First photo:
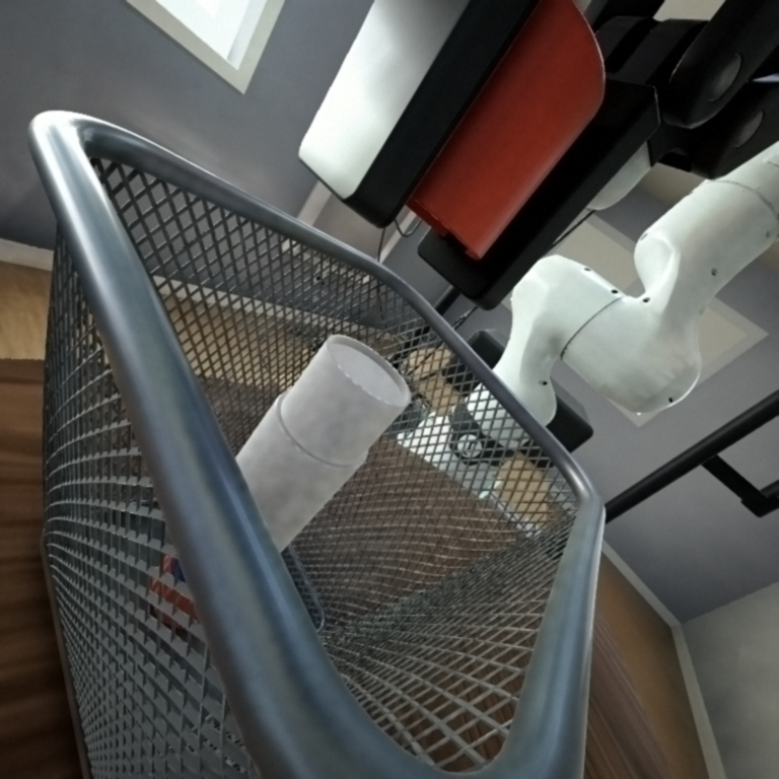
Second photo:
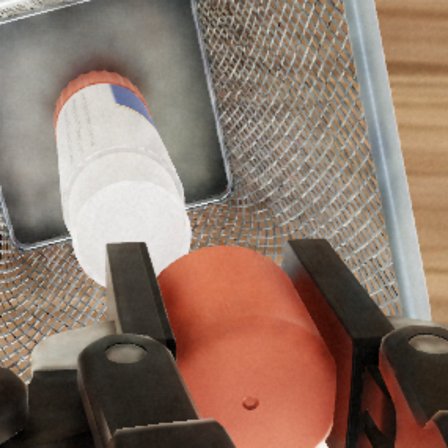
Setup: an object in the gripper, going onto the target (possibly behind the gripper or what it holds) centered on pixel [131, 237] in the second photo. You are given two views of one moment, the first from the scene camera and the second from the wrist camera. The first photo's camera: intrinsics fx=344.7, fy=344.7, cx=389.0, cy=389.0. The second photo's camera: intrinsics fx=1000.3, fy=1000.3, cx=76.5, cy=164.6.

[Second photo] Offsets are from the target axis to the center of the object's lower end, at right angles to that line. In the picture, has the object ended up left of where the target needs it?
No
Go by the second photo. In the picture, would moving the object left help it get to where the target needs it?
Yes
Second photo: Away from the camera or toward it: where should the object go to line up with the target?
Toward it
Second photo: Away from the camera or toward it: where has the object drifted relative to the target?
Away from it
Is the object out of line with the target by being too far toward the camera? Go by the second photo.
No
